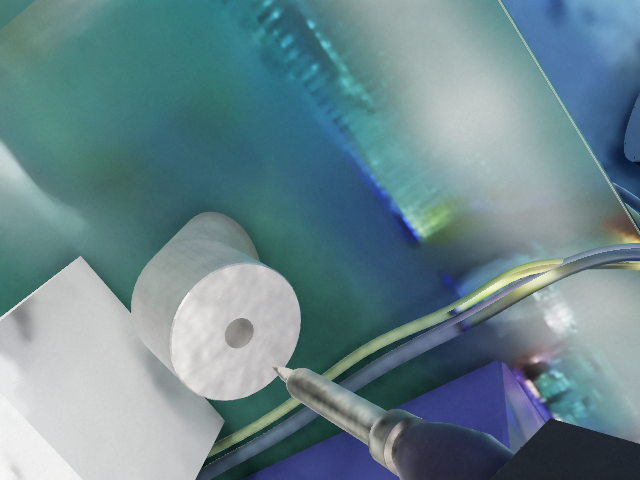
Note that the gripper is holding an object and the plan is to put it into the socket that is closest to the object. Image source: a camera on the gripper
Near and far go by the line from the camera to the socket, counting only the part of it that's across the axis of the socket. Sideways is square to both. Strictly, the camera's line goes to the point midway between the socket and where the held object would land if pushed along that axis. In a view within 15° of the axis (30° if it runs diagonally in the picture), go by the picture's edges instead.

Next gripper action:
Swing the object's rear end 3° down in the image and 7° away from the camera, pivoting on its leading end. Shift the object 2.0 mm up in the image. Then guide it straight in.
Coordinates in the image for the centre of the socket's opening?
(239, 333)
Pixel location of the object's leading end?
(273, 367)
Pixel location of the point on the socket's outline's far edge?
(250, 341)
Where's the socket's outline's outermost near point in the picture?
(228, 325)
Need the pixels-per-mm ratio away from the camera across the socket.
2.7
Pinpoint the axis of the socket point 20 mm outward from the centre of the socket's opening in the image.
(269, 355)
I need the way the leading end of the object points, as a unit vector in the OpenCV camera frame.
[-0.49, -0.10, 0.87]
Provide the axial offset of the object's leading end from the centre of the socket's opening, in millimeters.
25.6 mm
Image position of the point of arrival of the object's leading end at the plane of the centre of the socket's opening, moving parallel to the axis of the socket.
(234, 337)
